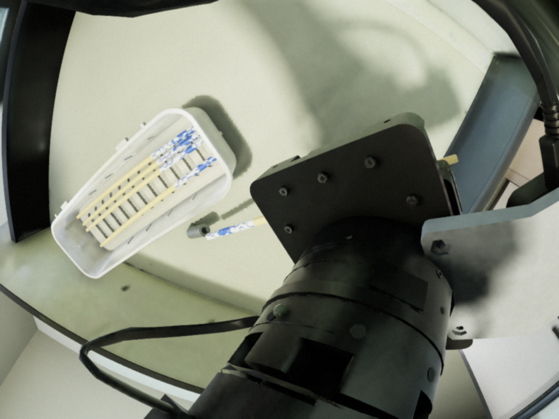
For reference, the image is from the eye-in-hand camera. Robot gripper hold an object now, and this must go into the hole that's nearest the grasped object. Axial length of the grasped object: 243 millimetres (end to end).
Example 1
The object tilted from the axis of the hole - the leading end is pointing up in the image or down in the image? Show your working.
Leading end at (207, 237)
50 mm back along its center line: (237, 227)
If it were straight, that would be at (233, 233)
The difference has a component of 4.3 px up in the image
At about 1.07 px/mm, that's 4.3 / 1.07 = 4.0 mm
Its back end leans asin(4.0 / 50) = 5° that way, so its leading end points down in the image
So: down

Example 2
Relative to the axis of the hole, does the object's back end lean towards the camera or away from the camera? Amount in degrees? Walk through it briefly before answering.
If it were straight, the object would be seen about 28° from end-on
It's seen about 36° from end-on
Its back end leans 36 - 28 = 8° away from the camera, so its leading end points towards the camera
So: 8° away

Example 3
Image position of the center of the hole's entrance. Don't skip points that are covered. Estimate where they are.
(204, 230)

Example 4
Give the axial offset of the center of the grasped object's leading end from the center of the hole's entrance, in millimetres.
6.8

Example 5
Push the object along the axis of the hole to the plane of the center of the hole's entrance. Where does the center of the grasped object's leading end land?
(204, 237)
